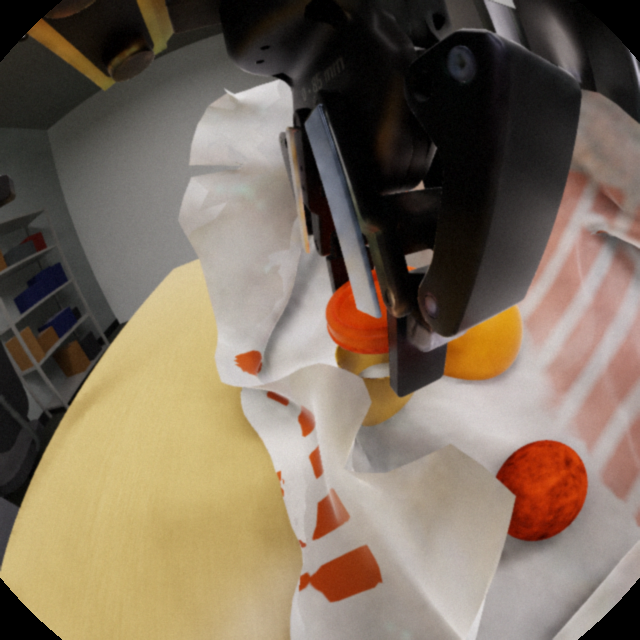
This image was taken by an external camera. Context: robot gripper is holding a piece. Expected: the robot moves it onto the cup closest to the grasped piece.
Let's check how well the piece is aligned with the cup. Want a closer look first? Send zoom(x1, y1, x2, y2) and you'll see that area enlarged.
zoom(310, 280, 490, 460)
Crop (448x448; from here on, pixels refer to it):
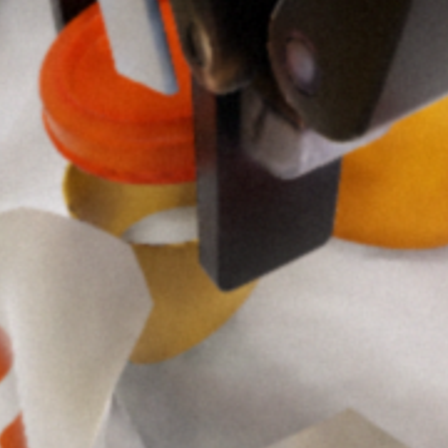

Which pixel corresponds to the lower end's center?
(186, 75)

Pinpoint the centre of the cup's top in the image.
(172, 164)

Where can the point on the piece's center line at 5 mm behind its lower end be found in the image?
(179, 52)

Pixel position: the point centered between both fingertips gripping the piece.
(183, 175)

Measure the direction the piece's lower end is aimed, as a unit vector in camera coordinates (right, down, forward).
[0.35, 0.77, 0.53]

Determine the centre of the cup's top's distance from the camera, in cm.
13.9 cm

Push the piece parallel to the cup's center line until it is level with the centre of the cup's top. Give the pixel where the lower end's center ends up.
(200, 176)

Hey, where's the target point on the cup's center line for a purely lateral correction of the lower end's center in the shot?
(156, 66)

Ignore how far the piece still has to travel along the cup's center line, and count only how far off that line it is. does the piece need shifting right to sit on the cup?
no

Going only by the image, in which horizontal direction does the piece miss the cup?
Rightward

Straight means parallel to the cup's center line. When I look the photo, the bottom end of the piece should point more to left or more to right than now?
left

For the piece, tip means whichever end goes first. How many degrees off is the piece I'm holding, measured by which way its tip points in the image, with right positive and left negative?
6°

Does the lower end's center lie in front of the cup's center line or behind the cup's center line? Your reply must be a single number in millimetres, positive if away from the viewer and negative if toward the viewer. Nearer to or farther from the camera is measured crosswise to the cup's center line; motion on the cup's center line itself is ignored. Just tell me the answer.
-5.0

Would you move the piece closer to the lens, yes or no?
No

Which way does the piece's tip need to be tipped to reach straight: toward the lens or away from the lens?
Toward the lens, by 5°.

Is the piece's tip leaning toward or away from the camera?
It's leaning away from the camera.

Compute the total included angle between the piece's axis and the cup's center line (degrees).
8°
